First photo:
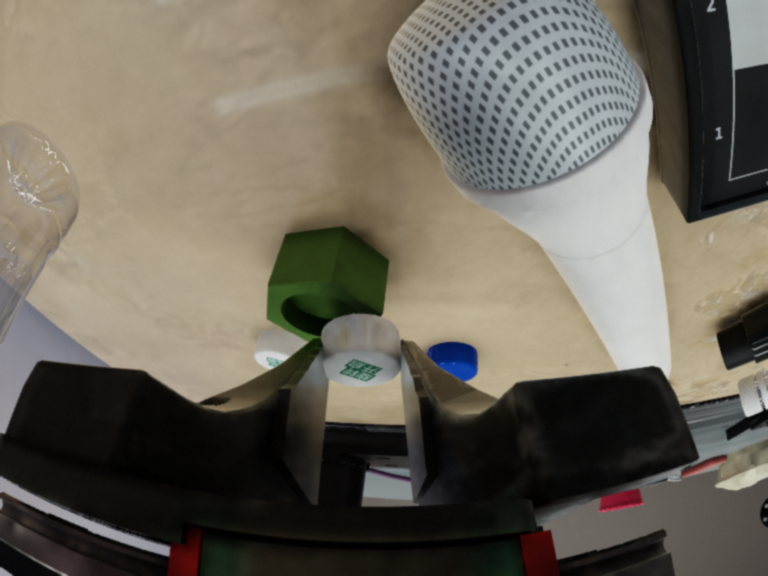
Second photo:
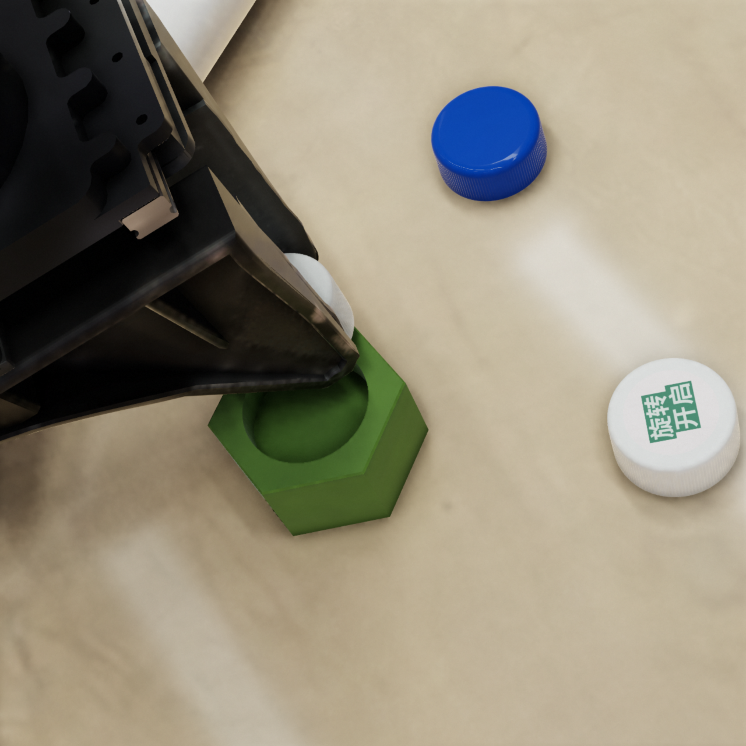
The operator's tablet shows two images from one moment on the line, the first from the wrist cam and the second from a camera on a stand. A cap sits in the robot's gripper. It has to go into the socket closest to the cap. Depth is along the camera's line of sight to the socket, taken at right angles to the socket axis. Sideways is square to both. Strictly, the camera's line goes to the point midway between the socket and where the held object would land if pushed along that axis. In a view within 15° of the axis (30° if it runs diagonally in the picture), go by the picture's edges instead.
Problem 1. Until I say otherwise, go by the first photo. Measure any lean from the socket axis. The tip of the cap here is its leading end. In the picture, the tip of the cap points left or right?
left
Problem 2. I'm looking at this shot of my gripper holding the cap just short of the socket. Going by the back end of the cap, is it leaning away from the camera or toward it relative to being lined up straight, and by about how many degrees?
Toward the camera, 5°
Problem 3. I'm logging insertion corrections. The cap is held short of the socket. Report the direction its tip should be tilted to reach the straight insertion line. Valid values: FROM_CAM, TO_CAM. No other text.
TO_CAM
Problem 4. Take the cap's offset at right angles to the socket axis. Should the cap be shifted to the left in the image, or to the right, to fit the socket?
It should be shifted to the left.
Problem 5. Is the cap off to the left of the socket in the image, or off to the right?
It's off to the right.
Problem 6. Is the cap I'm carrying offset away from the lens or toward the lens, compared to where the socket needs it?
It's offset away from the lens.
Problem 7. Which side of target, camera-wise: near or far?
Far.
